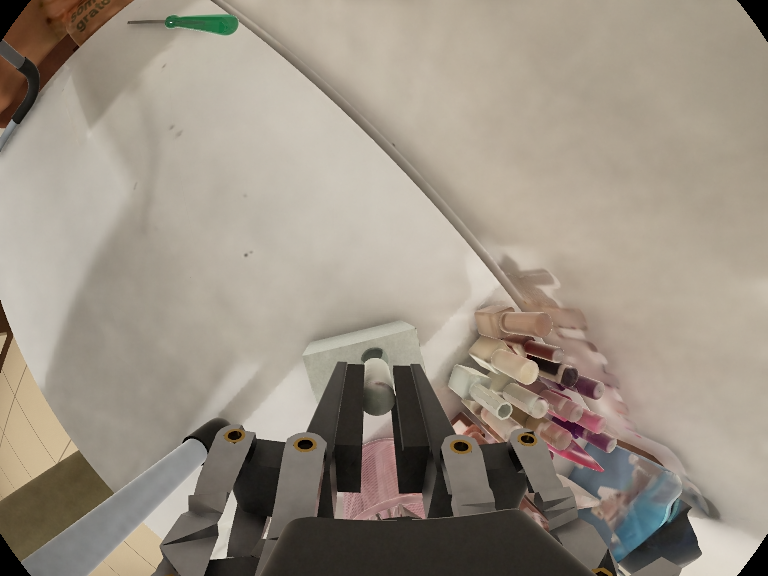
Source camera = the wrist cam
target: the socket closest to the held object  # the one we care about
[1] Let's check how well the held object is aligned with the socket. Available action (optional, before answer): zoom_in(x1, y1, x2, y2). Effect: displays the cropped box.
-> zoom_in(330, 330, 430, 430)
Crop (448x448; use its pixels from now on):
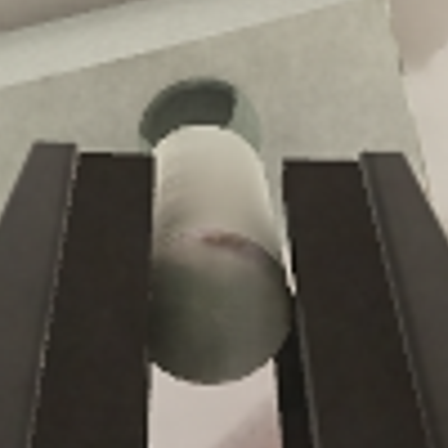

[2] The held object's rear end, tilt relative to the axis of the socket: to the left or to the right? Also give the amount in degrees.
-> 4 degrees left
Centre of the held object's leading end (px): (203, 181)
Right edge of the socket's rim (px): (262, 136)
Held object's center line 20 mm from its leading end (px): (209, 226)
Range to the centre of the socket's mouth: 19.6 cm
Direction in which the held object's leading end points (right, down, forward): [-0.06, 0.02, 1.00]

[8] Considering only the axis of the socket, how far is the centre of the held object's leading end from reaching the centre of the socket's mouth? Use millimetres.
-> Can't tell exactly from nearly end-on: probably 16 to 37 mm. A look from the side would settle it.
